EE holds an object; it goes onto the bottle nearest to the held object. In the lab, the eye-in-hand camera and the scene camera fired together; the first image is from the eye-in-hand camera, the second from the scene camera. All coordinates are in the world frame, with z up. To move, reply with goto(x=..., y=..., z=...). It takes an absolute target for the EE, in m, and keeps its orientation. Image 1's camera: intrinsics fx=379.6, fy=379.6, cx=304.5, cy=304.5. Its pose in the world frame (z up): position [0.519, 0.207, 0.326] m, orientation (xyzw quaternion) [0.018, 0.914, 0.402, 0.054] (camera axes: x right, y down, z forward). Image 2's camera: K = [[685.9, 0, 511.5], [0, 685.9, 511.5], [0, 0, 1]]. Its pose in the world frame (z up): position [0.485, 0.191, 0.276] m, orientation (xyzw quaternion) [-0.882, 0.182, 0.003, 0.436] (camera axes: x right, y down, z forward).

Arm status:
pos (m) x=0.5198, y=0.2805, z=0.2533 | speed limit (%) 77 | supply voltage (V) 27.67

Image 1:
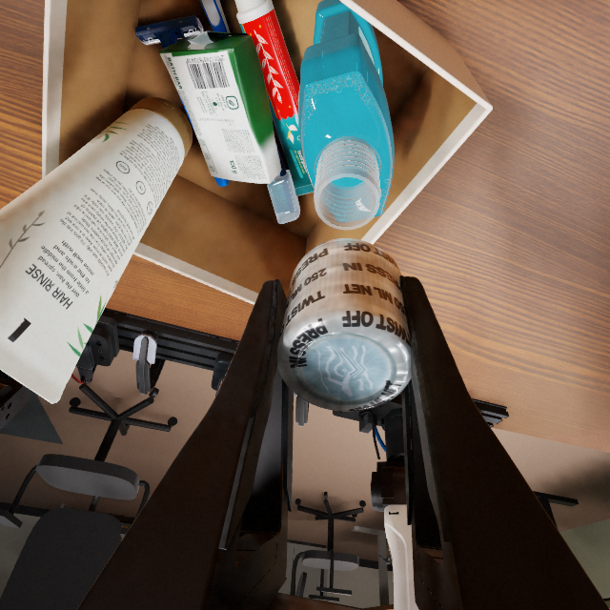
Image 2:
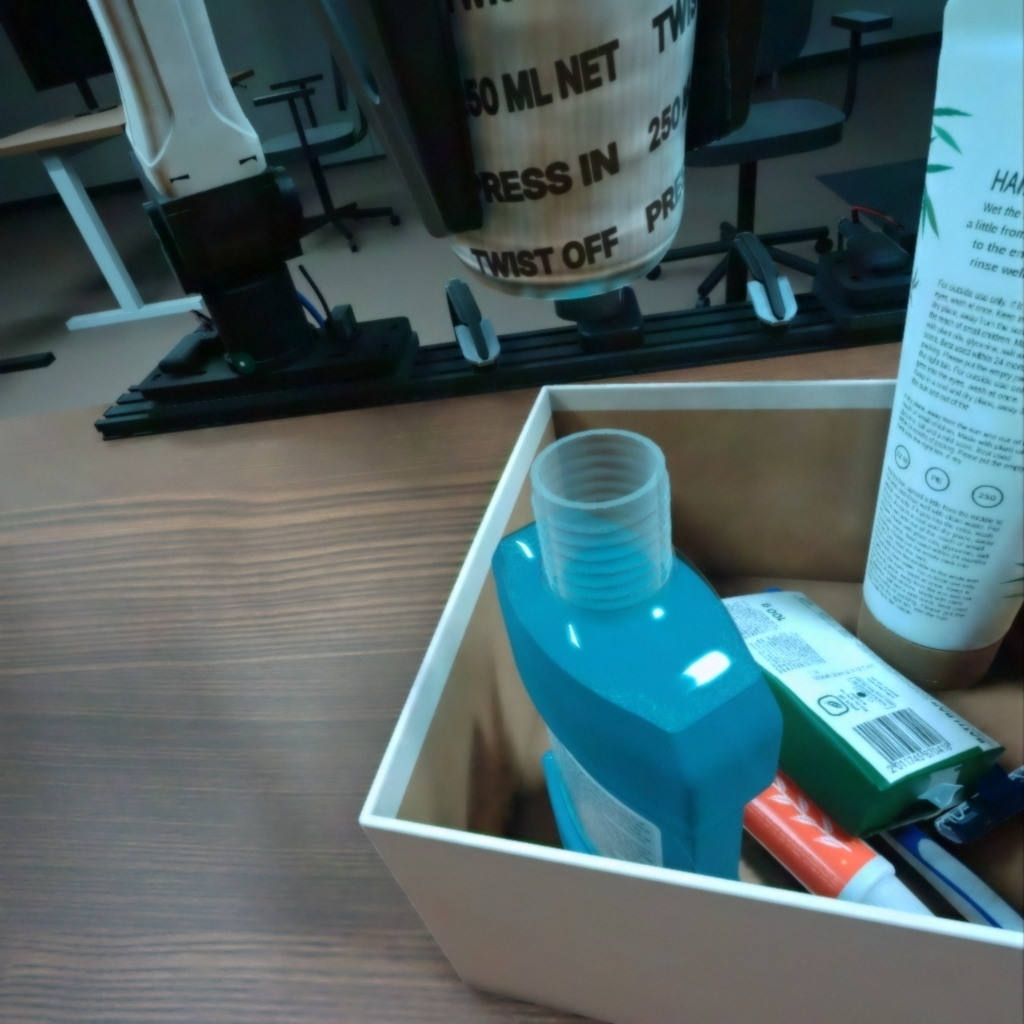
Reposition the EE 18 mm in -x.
goto(x=0.5018, y=0.2805, z=0.2533)
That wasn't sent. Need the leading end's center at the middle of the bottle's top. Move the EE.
goto(x=0.5199, y=0.2773, z=0.2154)
